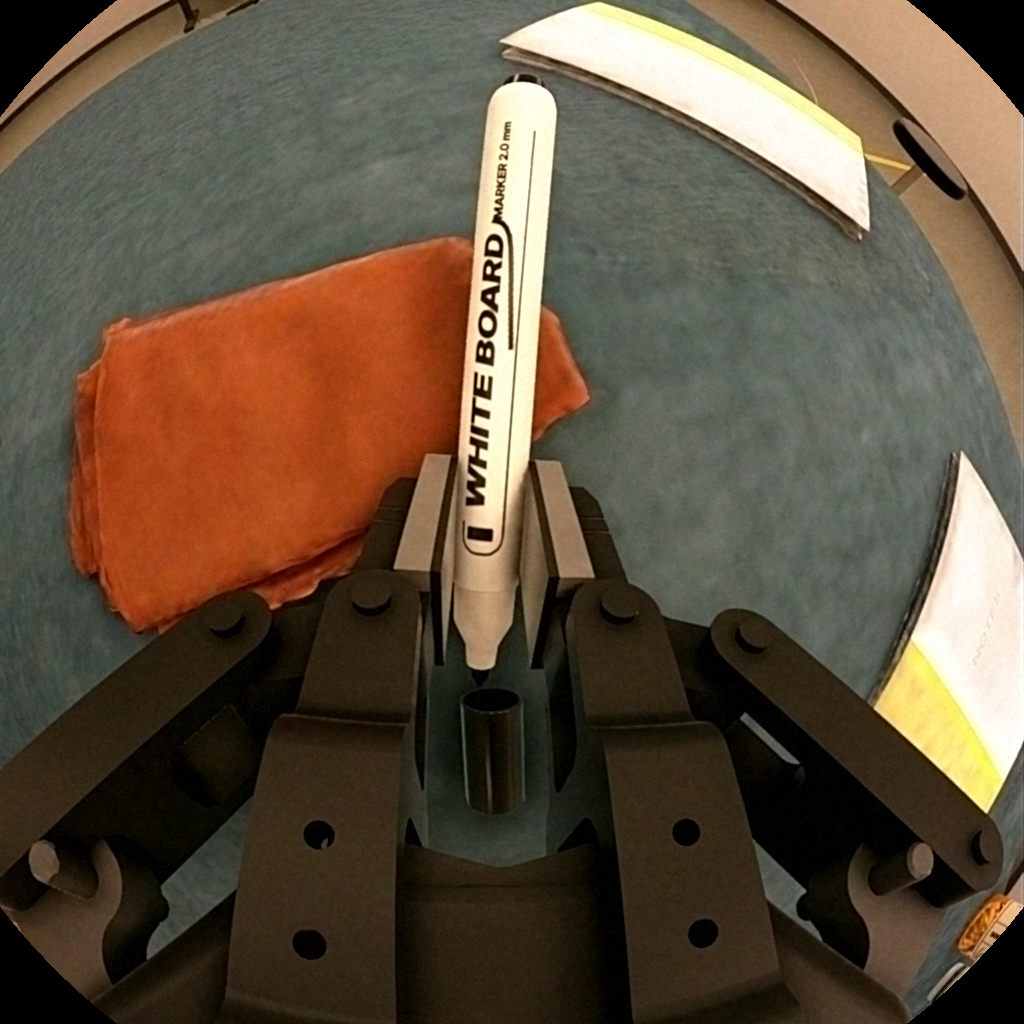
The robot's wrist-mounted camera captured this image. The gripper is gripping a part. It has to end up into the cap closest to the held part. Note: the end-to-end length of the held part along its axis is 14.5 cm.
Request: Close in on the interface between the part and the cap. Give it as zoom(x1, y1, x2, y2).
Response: zoom(360, 510, 580, 730)
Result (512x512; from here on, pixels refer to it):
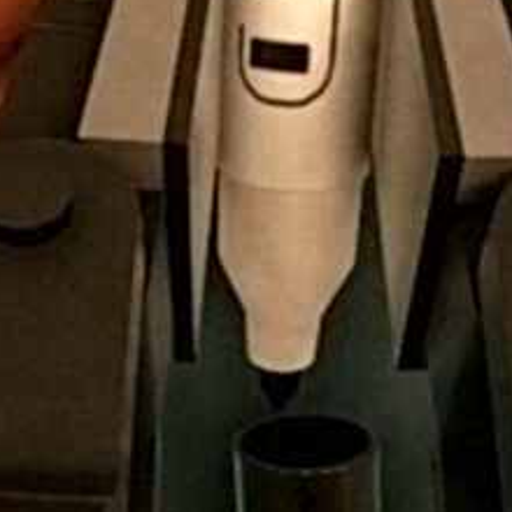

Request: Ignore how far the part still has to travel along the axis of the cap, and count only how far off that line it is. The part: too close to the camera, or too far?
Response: Too close

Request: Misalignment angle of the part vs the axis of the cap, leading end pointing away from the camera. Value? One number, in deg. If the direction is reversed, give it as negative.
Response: 10

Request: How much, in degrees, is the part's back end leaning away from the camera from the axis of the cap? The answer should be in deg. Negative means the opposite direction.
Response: -10

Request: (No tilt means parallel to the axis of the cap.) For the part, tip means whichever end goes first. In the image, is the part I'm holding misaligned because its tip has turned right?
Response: No

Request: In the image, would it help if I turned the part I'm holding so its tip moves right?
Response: Yes

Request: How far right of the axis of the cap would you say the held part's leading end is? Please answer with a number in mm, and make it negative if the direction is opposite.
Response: -3

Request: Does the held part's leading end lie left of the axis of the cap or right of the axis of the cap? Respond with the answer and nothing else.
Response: left
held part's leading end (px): [278, 405]
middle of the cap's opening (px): [305, 440]
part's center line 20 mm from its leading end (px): [288, 226]
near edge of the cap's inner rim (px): [307, 467]
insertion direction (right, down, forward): [0.02, 1.00, 0.01]
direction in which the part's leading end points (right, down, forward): [-0.07, 0.98, 0.19]
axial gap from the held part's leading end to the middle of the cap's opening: 5 mm
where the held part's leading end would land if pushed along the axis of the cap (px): [280, 449]
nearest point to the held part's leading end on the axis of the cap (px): [303, 396]
